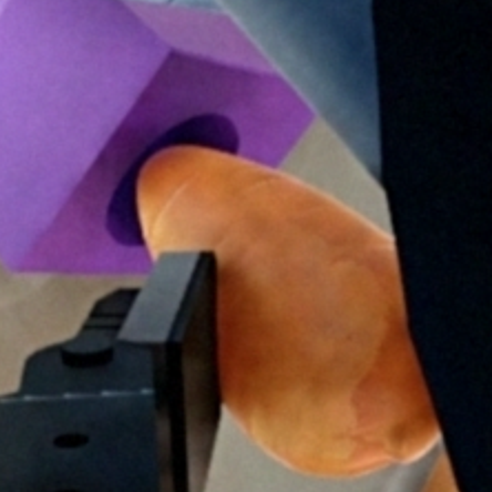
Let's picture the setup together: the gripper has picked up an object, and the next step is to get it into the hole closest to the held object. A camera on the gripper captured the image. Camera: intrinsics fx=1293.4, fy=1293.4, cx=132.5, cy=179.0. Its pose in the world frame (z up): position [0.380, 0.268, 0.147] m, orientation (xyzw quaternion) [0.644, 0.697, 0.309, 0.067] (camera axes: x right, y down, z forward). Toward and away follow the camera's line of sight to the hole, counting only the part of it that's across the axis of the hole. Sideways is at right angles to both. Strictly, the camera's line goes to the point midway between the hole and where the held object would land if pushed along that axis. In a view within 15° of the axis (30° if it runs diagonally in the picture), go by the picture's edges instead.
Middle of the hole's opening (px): (174, 181)
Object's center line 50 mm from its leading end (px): (377, 392)

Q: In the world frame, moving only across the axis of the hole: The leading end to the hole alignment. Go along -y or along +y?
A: +y

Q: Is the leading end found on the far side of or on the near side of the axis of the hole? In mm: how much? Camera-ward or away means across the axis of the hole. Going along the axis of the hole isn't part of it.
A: Near side, 11 mm
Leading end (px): (159, 161)
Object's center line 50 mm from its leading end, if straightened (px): (391, 406)
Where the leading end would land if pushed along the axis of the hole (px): (152, 153)

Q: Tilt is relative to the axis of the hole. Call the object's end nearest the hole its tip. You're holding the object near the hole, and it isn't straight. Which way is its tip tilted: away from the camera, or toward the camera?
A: away

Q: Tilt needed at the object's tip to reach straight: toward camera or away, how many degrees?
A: Toward, 8°

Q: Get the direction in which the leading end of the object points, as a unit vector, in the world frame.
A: [-0.11, -0.27, -0.95]

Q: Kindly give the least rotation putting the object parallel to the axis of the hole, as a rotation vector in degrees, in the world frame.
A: [-6, 6, -1]
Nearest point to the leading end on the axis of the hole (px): (181, 188)

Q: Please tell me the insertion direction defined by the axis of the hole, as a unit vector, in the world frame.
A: [-0.21, -0.37, -0.90]
